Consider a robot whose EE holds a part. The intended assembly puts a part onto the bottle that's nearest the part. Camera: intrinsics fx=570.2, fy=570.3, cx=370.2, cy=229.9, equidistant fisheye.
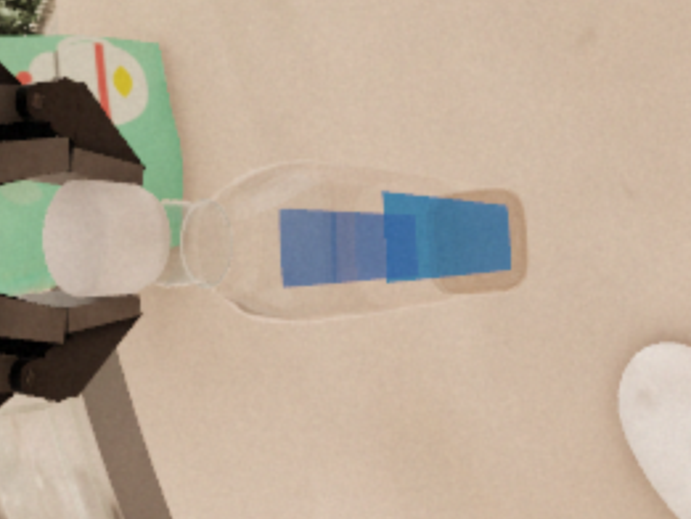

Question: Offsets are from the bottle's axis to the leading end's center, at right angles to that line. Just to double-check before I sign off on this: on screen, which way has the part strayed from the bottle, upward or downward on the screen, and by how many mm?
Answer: Upward, 1.6 mm
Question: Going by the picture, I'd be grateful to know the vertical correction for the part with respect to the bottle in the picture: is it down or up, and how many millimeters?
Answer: Down, 1.6 mm
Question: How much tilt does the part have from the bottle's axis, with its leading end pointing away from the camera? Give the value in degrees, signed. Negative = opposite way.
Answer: +15.4
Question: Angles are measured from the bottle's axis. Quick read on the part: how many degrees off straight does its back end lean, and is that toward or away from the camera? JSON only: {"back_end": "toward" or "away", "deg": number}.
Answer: {"back_end": "toward", "deg": 15.4}
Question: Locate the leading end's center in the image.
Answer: (137,238)
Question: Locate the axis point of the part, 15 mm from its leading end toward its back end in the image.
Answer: (98,237)
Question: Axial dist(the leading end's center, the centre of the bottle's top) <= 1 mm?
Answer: No
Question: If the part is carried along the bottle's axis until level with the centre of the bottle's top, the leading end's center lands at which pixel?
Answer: (162,238)
